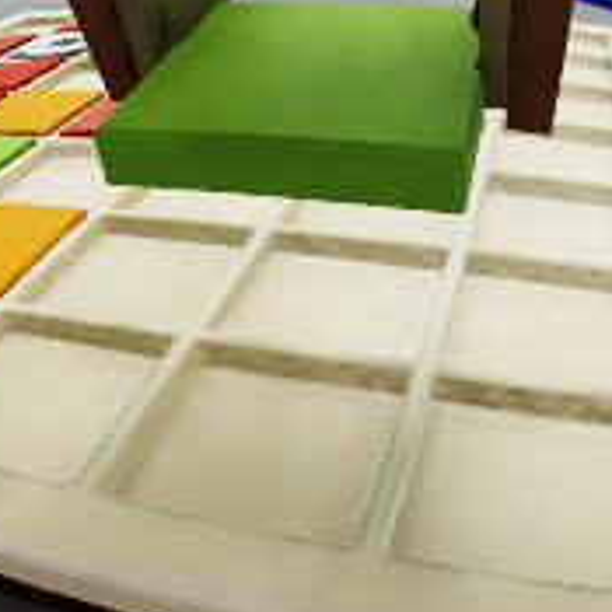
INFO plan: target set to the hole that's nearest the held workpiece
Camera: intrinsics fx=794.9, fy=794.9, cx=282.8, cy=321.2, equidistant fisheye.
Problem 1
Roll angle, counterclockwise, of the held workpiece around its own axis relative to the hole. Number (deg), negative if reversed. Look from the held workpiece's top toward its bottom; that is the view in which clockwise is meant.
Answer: 1
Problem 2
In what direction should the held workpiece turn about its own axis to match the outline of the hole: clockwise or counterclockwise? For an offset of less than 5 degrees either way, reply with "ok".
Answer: ok
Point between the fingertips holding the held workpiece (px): (346, 24)
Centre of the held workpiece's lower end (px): (320, 109)
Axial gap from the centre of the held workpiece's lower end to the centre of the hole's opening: 3.46 cm
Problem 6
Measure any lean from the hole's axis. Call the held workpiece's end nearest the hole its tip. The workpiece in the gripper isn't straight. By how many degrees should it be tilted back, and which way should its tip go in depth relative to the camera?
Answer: 7°, tip toward the camera
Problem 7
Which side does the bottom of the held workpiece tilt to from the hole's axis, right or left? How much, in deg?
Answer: Right, 3 degrees
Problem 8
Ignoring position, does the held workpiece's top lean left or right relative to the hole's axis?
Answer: Left
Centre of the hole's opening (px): (261, 429)
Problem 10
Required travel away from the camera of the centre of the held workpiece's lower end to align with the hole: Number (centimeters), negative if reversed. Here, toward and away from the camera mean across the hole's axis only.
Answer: 0.08
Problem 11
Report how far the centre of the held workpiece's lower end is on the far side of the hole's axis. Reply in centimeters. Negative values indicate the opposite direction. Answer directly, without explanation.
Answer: -0.08
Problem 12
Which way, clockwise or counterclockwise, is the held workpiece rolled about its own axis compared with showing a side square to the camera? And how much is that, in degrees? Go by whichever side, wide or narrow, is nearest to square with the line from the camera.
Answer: Clockwise, 17 degrees
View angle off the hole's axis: 48 degrees
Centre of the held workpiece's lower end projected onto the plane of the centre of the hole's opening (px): (329, 430)
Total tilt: 8 degrees
